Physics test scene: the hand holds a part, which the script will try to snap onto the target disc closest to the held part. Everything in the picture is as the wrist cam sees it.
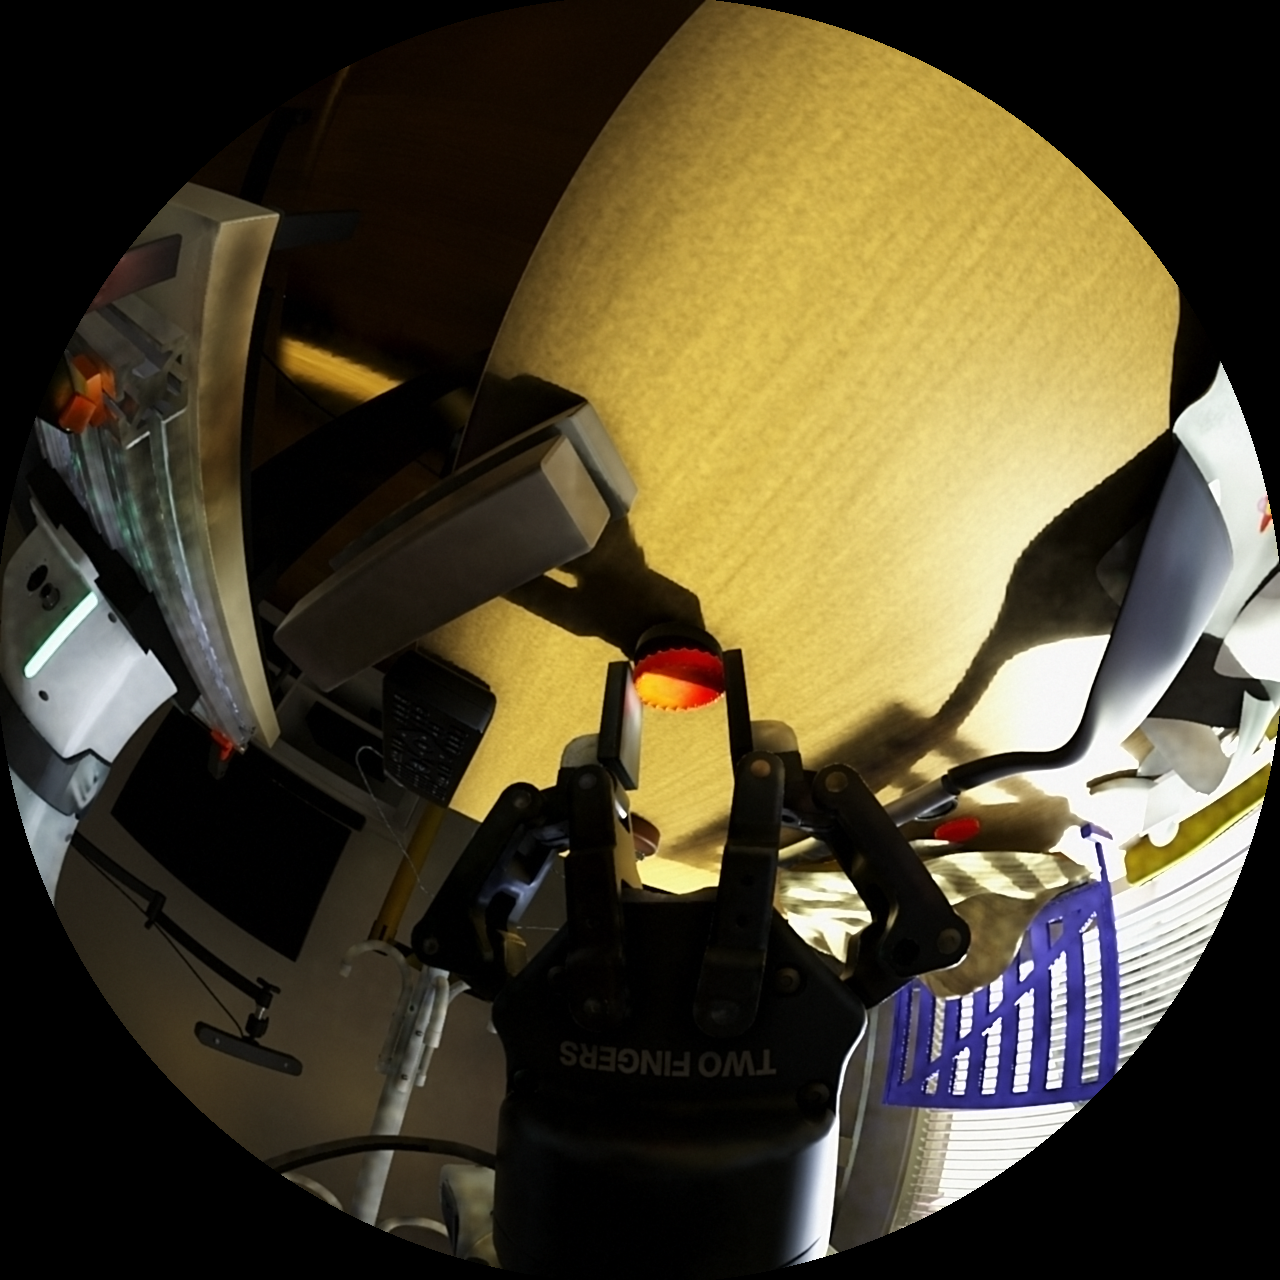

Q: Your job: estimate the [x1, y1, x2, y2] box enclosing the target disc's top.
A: [633, 635, 722, 695]

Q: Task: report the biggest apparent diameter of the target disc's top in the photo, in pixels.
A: 89

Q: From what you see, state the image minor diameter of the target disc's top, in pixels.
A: 59

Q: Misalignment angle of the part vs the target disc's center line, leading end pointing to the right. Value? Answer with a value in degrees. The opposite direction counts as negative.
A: -11

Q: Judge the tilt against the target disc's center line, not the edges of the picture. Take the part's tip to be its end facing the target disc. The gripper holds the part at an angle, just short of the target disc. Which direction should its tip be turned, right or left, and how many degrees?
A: Right, 11 degrees

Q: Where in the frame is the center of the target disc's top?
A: [677, 667]

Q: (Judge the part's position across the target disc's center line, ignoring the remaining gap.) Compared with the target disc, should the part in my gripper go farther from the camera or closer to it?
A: It should go farther from the camera.

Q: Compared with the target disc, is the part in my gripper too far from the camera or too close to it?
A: It's too close to the camera.

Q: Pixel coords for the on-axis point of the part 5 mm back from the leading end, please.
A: [679, 686]

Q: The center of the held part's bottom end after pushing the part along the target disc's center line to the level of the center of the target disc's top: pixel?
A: [681, 660]

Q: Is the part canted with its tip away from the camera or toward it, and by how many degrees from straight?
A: Tip toward the camera, 8°

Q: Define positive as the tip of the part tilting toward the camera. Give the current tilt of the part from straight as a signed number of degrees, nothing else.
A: 8

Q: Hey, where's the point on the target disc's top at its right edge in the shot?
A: [722, 676]

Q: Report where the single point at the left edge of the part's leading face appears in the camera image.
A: [631, 672]

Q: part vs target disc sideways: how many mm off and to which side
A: 1.0 mm, right

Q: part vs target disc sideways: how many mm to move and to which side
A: 1.0 mm, left

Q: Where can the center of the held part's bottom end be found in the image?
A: [679, 673]
